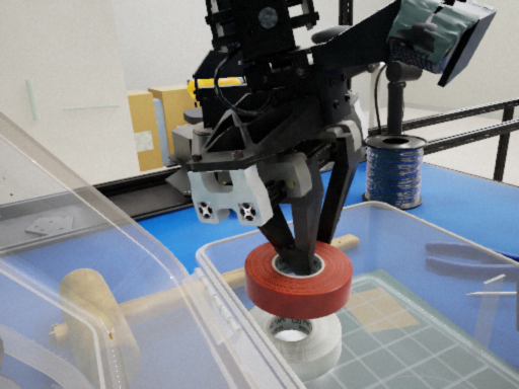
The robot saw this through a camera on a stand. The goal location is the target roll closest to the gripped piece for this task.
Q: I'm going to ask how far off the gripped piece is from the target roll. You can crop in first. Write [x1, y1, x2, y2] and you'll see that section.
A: [190, 199, 380, 389]
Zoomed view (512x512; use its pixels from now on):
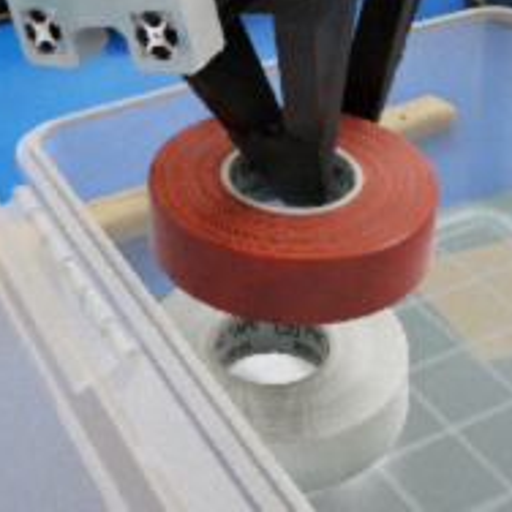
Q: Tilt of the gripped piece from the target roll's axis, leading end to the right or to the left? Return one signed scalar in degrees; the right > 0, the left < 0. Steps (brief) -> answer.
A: Leading end at [289, 234]
10 mm back along its center line: [291, 200]
If it were straight, that would be at [289, 200]
The difference has a component of 2.0 px to the right
At about 3.95 px/mm, that's 2.0 / 3.95 = 0.5 mm
Its upper end leans asin(0.5 / 10) = 3° that way, so its leading end points to the left
Answer: -3
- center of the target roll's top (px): [271, 342]
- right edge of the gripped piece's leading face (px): [432, 238]
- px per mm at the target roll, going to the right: 3.7
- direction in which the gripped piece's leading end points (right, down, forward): [0.01, 0.93, 0.37]
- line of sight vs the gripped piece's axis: 56 degrees
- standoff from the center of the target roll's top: 35.5 mm
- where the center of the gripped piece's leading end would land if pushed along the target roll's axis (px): [292, 346]
